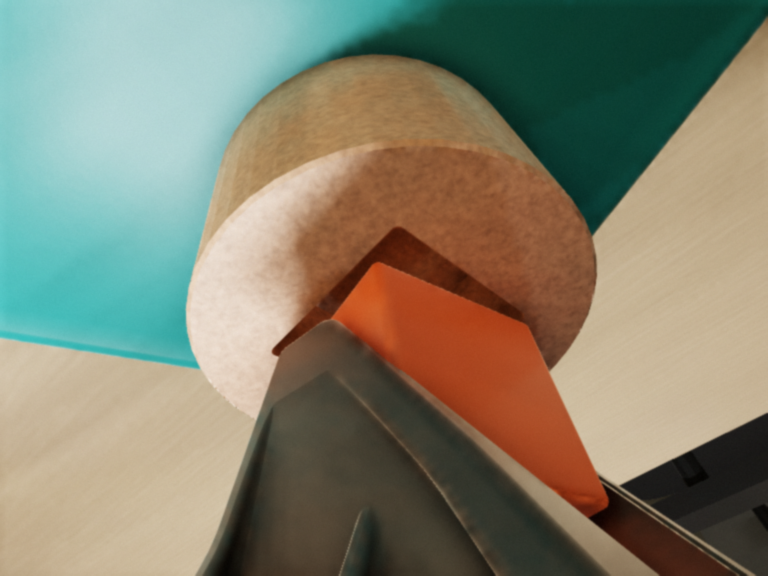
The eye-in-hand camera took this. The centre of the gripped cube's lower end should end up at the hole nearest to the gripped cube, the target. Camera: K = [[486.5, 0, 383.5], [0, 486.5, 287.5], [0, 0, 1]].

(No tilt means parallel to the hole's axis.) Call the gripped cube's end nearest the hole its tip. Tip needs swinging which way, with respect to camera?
Away from the camera.
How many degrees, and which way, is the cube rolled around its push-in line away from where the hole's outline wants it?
9° counterclockwise.
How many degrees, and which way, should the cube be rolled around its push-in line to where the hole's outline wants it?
9° clockwise.
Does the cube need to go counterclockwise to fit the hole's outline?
No
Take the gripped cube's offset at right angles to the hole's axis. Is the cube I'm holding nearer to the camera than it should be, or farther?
It's farther than it should be.
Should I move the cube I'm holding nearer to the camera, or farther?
I should move it nearer.
